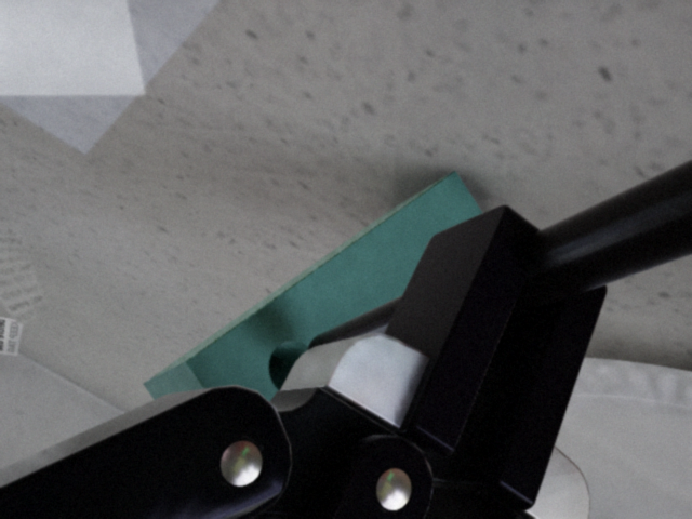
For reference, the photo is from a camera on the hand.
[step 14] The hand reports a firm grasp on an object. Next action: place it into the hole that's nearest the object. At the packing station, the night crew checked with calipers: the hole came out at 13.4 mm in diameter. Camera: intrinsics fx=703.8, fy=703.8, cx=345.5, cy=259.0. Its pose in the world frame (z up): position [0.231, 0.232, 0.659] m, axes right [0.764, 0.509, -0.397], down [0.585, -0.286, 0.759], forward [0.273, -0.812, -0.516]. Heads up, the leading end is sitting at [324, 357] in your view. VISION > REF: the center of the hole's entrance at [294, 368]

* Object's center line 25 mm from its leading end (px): [382, 334]
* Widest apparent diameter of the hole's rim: 56 px
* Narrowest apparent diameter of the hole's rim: 49 px
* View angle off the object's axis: 30 degrees
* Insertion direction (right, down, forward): [-0.51, 0.29, 0.81]
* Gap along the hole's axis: 11.1 mm
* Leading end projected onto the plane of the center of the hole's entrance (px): [302, 365]
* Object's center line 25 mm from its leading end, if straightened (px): [384, 336]
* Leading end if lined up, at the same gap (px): [316, 360]
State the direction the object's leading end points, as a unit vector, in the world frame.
[0.02, -1.00, 0.00]
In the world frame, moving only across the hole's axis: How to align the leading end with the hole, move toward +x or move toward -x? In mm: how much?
1.5 mm -x
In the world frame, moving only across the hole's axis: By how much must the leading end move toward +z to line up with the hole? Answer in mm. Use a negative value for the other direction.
+1.8
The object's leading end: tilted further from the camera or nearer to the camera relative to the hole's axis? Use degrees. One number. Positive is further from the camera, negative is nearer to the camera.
+1
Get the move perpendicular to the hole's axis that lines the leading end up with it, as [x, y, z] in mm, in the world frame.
[-1.5, 0.0, 1.8]
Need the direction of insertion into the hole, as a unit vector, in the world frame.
[0.00, -1.00, 0.00]
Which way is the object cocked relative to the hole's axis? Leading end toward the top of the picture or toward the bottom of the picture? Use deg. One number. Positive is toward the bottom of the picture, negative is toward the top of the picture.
+1
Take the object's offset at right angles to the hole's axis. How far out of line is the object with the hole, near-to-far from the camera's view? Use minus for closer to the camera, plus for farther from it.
+2.3 mm
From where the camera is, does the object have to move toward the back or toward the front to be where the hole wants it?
front
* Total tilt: 1 degree
